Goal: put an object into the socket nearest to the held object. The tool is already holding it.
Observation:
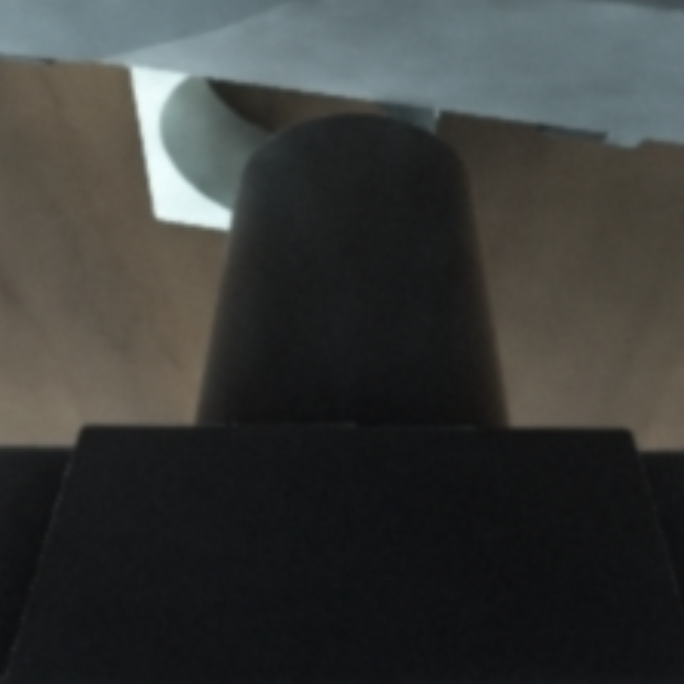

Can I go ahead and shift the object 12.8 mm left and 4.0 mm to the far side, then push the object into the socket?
Not yet. Swing the object's rear end 7° left and 9° to the far side, pivoting on its leading end. Then make that move, and guide it straight in.
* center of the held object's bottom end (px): [355, 202]
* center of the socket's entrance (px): [283, 152]
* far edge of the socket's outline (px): [268, 225]
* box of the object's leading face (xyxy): [235, 110, 474, 282]
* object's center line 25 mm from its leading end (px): [353, 355]
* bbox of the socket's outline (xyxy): [160, 60, 407, 230]
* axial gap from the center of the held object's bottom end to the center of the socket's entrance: 8.9 mm
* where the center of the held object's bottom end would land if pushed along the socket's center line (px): [364, 155]
